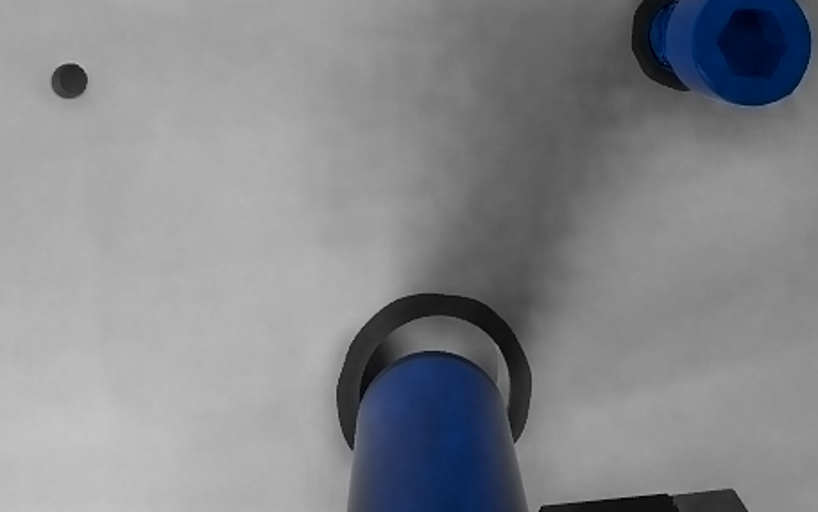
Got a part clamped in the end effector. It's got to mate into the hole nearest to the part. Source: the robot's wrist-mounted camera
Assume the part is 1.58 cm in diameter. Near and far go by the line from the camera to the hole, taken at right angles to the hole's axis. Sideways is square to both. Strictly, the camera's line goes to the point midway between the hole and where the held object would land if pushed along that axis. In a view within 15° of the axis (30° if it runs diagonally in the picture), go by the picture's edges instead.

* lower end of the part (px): [432, 425]
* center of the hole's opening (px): [436, 393]
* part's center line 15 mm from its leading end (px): [435, 493]
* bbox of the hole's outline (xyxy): [359, 316, 511, 472]
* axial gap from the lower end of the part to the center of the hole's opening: 7 mm
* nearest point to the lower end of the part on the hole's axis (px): [446, 419]
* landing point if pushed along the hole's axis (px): [422, 398]
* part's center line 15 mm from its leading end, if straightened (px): [455, 490]
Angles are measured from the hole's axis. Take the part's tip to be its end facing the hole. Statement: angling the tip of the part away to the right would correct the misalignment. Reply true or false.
false
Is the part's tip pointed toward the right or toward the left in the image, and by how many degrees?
Toward the right, 7°
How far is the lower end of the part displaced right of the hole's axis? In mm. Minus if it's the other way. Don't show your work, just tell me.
-2
